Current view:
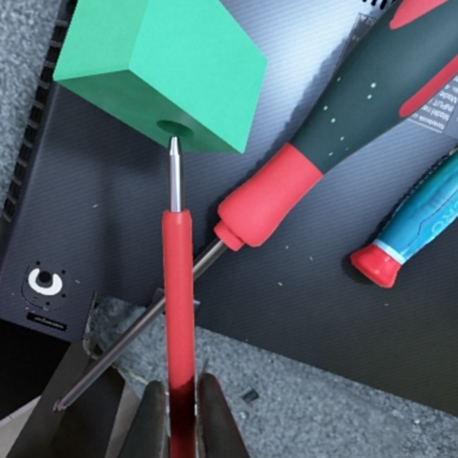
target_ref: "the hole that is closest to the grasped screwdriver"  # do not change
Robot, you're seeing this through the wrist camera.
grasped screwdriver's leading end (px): (174, 136)
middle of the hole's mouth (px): (175, 128)
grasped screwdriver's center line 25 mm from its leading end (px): (177, 246)
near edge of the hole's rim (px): (177, 122)
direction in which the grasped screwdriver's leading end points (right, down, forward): [-0.02, -0.99, -0.17]
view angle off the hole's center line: 72°

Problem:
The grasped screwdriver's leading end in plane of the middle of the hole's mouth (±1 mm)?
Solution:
yes
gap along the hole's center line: 0.6 mm
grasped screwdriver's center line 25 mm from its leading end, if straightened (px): (142, 246)
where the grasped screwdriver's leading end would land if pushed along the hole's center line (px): (175, 133)

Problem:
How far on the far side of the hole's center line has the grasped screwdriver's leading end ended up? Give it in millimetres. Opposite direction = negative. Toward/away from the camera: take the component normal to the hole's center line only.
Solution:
3.5

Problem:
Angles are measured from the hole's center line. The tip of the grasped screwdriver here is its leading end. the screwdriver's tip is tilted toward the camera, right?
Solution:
yes

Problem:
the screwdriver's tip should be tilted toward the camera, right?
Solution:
no

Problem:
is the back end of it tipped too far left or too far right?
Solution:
right

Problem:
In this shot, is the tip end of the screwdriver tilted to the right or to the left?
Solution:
It's tilted to the left.
